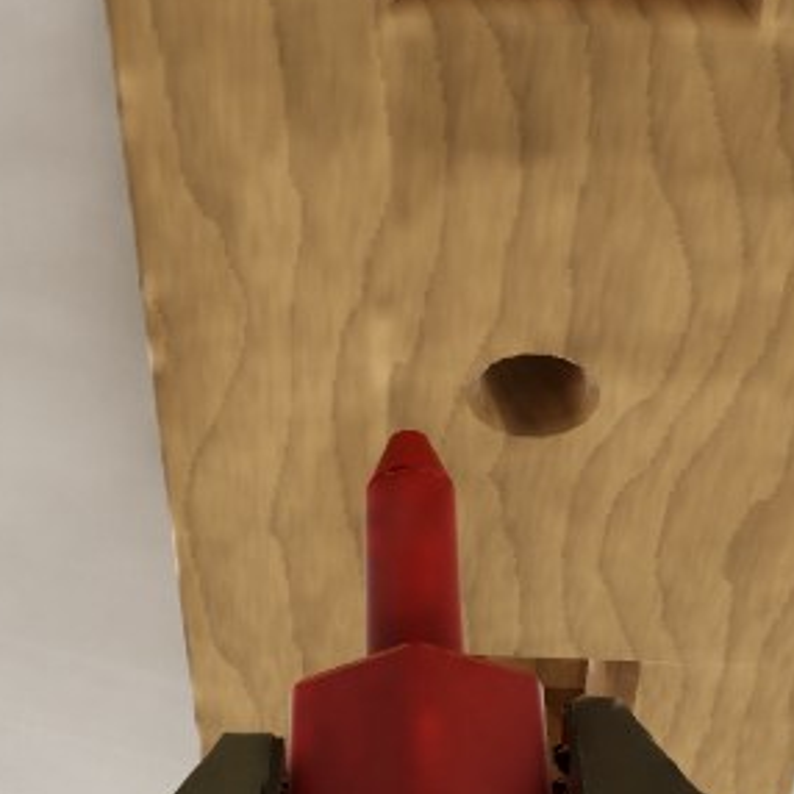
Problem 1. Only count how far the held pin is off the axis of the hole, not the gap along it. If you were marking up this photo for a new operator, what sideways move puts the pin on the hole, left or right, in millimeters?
Right, 10.1 mm
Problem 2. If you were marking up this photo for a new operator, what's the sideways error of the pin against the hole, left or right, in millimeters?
Left, 10.1 mm
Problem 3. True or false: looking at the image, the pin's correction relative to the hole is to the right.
True
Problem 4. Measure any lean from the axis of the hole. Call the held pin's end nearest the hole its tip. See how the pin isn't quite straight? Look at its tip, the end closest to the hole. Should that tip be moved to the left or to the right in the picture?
Right
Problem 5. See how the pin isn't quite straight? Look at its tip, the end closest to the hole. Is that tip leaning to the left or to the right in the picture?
Left
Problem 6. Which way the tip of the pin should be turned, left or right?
It should be turned to the right.
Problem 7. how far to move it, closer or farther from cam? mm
farther, 3.7 mm
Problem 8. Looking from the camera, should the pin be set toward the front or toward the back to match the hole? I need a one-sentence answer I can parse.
It should be set toward the back.
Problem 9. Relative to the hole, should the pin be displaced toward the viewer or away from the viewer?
Away from the viewer
